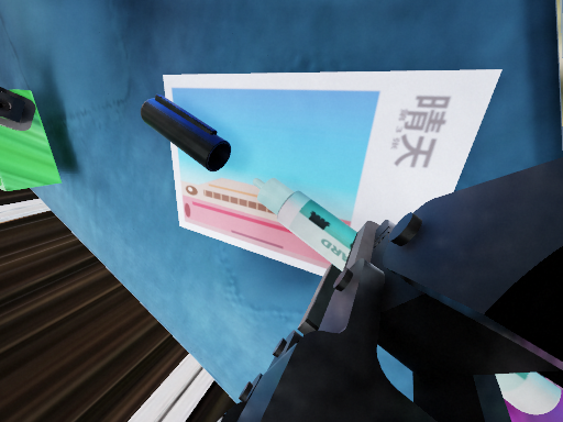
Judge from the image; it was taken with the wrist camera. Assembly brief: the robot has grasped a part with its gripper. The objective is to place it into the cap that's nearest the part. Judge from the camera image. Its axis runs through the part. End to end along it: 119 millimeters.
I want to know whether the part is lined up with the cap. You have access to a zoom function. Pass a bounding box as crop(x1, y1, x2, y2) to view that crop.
crop(190, 90, 370, 270)
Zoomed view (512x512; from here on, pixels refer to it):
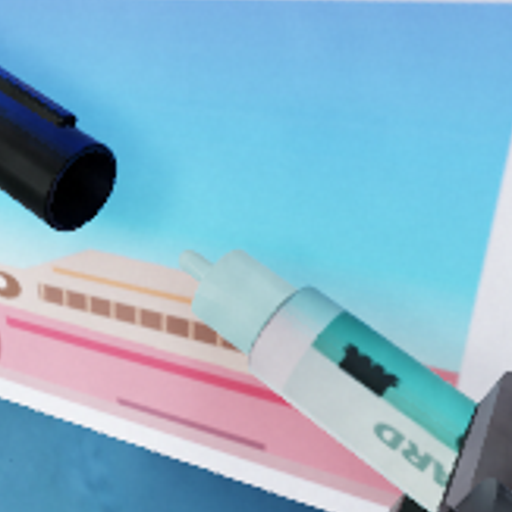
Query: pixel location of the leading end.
[181, 254]
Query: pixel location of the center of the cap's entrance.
[83, 190]
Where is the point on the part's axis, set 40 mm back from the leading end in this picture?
[390, 410]
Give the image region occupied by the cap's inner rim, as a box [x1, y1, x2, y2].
[51, 151, 112, 227]
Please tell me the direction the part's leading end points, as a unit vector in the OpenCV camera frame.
[-0.77, -0.59, 0.25]
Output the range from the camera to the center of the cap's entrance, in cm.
11.0 cm
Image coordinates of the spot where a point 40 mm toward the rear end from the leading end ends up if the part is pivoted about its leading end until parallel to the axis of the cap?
[397, 401]
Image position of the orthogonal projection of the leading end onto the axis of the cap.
[179, 255]
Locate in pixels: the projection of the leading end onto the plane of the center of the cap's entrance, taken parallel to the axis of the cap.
[85, 189]
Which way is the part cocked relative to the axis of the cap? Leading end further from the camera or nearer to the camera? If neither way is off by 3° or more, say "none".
none
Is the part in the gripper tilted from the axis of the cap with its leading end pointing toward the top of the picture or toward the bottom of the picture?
up
